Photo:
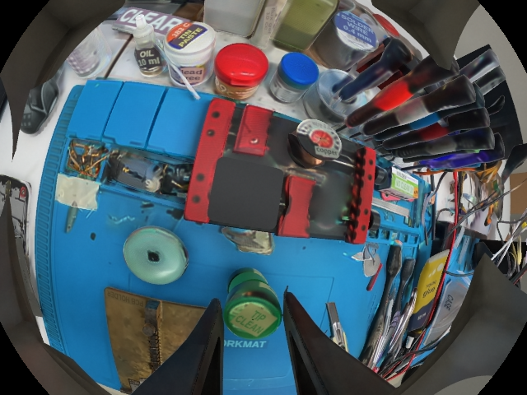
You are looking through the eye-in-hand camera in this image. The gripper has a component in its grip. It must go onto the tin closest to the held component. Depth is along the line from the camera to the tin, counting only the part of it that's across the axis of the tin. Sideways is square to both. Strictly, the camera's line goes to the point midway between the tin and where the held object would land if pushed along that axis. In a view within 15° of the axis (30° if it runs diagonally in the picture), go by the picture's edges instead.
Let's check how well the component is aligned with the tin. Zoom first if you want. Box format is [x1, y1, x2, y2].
[220, 240, 320, 340]
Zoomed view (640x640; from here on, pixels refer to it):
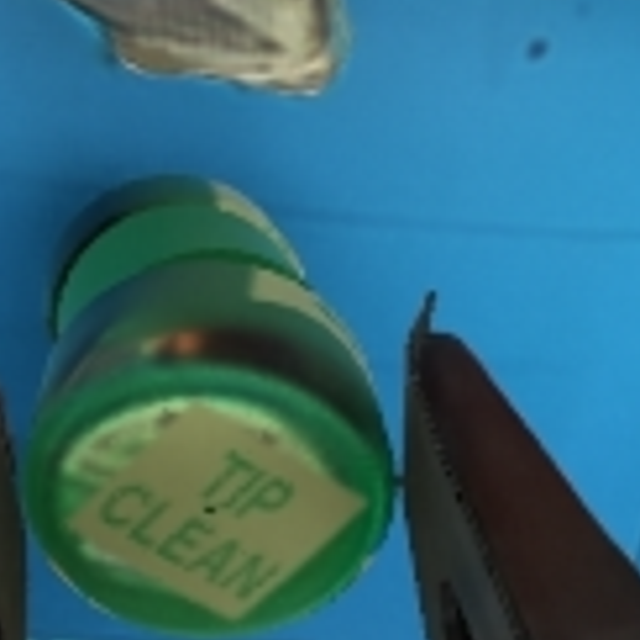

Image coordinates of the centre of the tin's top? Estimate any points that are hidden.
(207, 371)

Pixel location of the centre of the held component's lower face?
(207, 410)

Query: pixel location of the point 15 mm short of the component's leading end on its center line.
(210, 495)

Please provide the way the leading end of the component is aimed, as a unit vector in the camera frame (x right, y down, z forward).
[-0.06, 0.04, 1.00]

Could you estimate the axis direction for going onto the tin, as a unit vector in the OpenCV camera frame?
[-0.26, 0.04, 0.96]

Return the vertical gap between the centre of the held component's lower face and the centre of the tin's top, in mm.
10.2 mm

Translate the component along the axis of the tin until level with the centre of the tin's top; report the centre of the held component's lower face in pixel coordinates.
(185, 363)

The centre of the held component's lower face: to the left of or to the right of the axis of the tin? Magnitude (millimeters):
Left, 1.7 mm

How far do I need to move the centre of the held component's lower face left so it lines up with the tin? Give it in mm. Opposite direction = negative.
-1.7

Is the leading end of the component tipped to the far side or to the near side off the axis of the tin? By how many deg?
Far side, 4 degrees

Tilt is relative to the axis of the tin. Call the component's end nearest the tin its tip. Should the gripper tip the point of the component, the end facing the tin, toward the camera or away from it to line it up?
Toward the camera

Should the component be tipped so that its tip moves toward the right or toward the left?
Its tip should move toward the left.

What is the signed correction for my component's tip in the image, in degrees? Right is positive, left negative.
-11°
